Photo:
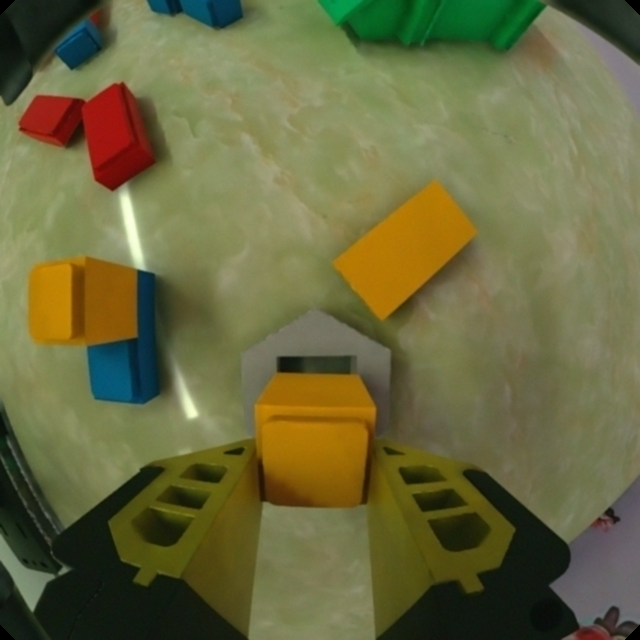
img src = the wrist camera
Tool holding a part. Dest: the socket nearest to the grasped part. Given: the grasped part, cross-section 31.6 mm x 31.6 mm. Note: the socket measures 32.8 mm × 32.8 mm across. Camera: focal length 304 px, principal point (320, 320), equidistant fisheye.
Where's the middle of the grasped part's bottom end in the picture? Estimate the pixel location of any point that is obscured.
(316, 413)

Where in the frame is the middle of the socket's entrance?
(317, 395)

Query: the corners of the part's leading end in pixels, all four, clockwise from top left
(275, 372), (358, 374), (354, 449), (276, 447)

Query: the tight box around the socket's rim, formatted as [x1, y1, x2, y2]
[276, 355, 357, 431]

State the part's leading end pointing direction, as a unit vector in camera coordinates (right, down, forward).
[0.00, -0.05, 1.00]

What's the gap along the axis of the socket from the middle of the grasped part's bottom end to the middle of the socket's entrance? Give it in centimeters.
0.83 cm

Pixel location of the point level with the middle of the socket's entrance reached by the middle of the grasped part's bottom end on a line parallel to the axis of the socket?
(315, 406)

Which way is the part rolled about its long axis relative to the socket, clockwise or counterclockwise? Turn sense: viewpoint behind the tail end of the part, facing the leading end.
Clockwise

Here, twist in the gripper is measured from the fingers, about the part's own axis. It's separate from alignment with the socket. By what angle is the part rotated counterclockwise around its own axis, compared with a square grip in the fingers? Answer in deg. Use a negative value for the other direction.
-1

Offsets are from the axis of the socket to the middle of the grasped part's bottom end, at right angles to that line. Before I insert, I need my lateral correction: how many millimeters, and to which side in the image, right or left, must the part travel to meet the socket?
1.4 mm, right

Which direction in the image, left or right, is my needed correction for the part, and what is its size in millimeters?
Right, 1.4 mm

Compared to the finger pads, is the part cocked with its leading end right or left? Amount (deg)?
0 degrees

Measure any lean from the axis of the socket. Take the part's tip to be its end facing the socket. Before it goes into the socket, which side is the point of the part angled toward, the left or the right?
It's angled toward the right.

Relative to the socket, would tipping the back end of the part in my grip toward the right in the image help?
Yes

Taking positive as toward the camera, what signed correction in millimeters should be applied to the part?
+4.8 mm
